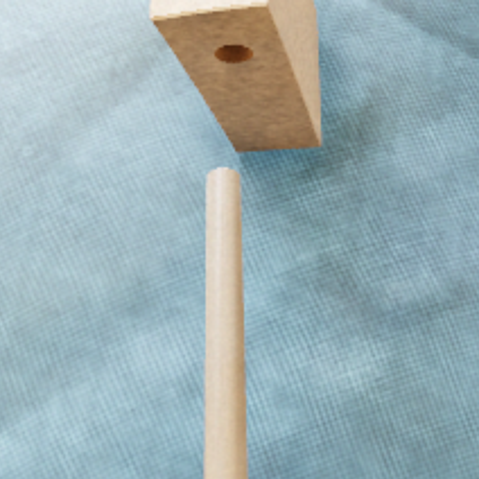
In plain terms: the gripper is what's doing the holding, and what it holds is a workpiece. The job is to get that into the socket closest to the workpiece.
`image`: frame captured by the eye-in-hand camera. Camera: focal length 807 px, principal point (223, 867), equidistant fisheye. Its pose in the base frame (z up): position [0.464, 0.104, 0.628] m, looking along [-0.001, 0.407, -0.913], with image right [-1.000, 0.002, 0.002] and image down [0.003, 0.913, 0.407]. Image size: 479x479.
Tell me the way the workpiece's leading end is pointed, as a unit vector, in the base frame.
[0.00, -0.99, -0.11]

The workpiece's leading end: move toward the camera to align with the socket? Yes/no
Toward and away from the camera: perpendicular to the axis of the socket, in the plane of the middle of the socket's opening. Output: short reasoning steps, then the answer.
Leading end at (223, 173), socket at (233, 53)
Gap along the axis ≈ 29.3 mm
Pushed straight in, it lands at (223, 36)
Its miss has a component of 17.6 px toward the camera
Scale that way ≈ 2.86 px/mm
Offset = 17.6 / 2.86 = 6.2 mm
So: No

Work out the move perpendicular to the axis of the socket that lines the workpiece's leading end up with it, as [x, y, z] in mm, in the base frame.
[-1.8, 0.0, -6.1]

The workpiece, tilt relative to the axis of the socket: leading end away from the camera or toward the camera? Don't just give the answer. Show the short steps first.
If it were straight, the workpiece would be seen about 65° from end-on
It's seen about 59° from end-on
Its back end leans 65 - 59 = 6° toward the camera, so its leading end points away from the camera
So: Away

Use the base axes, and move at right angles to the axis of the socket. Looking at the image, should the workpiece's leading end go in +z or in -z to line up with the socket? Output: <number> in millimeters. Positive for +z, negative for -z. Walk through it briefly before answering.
Move right ≈ 1.7 mm, along [-1.00, 0.00, 0.01]
Move away from the camera ≈ 6.1 mm, along [-0.01, 0.00, -1.00]
z: 1.7 × 0.01 + 6.1 × -1.0 = -6.1 mm
So: -6.1
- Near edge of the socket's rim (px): (233, 44)
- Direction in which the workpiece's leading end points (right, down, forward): [-0.01, -0.95, -0.31]
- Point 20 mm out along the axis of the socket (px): (234, 142)
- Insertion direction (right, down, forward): [0.00, -0.91, -0.41]
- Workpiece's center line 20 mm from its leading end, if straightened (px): (223, 282)
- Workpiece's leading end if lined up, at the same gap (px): (234, 188)
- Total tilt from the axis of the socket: 6 deg
